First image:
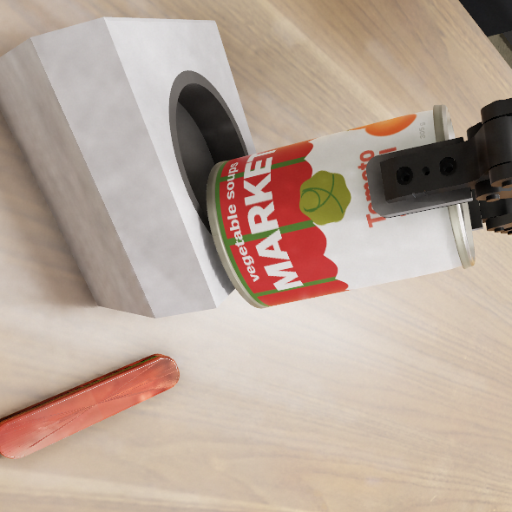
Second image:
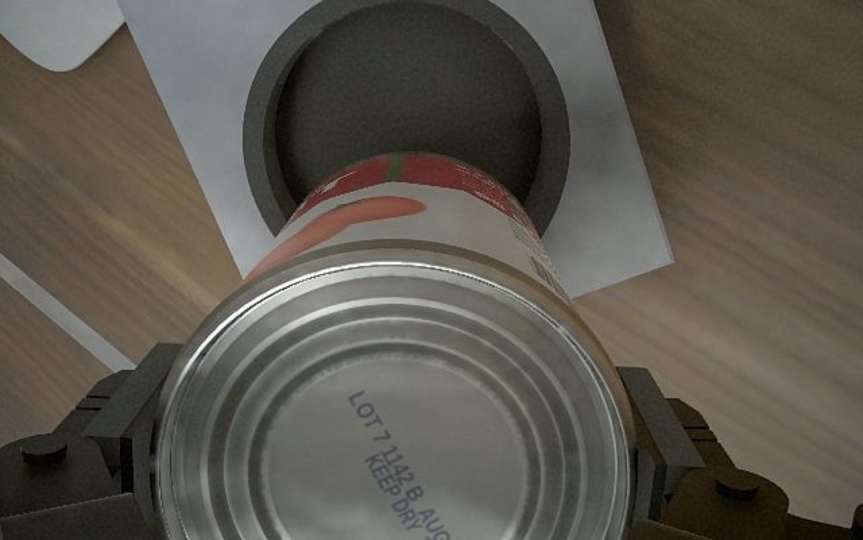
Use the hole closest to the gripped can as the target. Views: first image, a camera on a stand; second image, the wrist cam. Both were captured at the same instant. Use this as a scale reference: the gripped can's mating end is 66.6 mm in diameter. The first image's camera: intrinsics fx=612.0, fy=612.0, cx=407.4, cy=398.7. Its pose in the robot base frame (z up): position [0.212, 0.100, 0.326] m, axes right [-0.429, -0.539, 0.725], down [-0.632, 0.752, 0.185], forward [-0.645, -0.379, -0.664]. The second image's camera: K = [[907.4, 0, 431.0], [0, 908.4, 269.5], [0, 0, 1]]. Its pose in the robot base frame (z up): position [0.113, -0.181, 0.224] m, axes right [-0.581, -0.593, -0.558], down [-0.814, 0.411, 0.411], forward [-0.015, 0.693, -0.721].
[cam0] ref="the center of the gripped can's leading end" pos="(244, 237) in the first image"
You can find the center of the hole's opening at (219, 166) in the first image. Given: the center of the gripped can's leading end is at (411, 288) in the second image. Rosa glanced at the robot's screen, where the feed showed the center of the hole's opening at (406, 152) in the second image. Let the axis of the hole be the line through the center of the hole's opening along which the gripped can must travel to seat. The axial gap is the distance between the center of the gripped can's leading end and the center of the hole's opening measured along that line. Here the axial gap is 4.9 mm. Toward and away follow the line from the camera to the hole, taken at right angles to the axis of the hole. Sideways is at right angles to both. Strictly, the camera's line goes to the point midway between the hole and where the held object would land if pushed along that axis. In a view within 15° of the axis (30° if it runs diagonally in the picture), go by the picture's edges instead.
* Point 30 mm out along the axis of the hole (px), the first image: (281, 153)
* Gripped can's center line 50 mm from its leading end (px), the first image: (347, 213)
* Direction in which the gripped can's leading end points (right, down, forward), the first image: [-0.97, 0.16, 0.19]
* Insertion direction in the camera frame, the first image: [-0.97, 0.13, 0.19]
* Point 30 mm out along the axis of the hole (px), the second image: (402, 175)
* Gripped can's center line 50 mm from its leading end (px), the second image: (405, 359)
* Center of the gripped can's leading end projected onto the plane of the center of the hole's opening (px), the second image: (411, 282)
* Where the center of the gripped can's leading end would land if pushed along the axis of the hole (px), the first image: (234, 239)
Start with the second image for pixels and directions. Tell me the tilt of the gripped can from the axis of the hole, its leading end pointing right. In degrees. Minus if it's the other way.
0
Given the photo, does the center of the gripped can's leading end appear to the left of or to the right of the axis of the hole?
Right
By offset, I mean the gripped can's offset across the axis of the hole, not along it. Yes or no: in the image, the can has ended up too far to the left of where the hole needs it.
No
